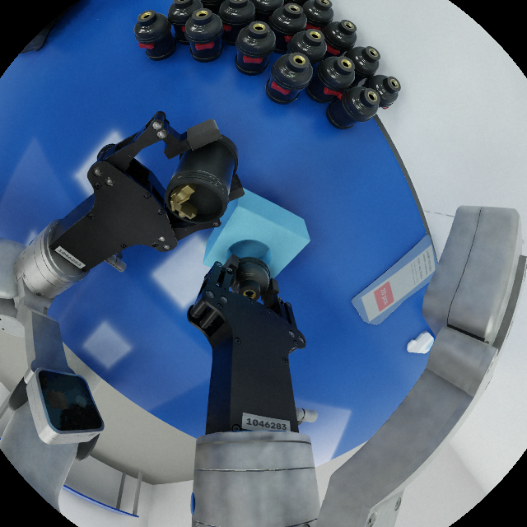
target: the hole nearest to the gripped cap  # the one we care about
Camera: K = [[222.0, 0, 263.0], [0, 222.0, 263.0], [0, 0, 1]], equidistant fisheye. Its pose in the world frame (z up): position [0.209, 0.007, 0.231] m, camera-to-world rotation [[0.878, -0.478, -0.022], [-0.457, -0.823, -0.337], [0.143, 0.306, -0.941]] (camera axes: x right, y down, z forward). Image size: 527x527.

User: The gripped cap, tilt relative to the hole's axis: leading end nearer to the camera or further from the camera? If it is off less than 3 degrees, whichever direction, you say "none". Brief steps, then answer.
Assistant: Leading end at (249, 274)
30 mm back along its center line: (249, 293)
If it were straight, that would be at (249, 299)
The difference has a component of 5.0 px nearer to the camera
At about 0.65 px/mm, that's 5.0 / 0.65 = 7.7 mm
Its rear end leans asin(7.7 / 30) = 15° that way, so its leading end points further from the camera
Answer: Further

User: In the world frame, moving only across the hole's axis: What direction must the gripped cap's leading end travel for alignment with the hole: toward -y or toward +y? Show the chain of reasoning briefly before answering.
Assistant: Move to the right ≈ 0.0 mm, along [0.88, -0.48, 0.08]
Move further from the camera ≈ -18.6 mm, along [-0.39, -0.79, -0.48]
y: 0.0 × -0.48 + -18.6 × -0.79 = 14.7 mm
Answer: +y

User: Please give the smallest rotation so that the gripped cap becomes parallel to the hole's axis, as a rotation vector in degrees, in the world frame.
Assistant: [13, -7, 1]

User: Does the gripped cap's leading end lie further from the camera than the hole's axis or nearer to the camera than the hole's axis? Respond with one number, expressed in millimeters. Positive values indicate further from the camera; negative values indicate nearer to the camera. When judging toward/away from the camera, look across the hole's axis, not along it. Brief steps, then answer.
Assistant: Leading end at (249, 274), hole at (249, 257)
Gap along the axis ≈ 5.1 mm
Pushed straight in, it lands at (249, 270)
Its miss has a component of 13.3 px further from the camera
Scale that way ≈ 0.71 px/mm
Offset = 13.3 / 0.71 = 18.7 mm
Answer: 18.7

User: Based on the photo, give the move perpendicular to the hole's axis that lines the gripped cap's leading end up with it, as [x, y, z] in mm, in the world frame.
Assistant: [7.2, 14.7, 8.9]

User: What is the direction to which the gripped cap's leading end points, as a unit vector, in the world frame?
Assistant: [0.18, 0.17, -0.97]

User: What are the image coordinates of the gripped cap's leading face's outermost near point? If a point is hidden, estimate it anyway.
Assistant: (248, 256)

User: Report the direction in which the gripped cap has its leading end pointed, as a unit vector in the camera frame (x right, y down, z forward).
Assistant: [-0.06, -0.52, 0.85]

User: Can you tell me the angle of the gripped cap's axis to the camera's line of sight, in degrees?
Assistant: 34

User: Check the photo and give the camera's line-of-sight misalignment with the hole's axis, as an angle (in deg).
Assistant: 45
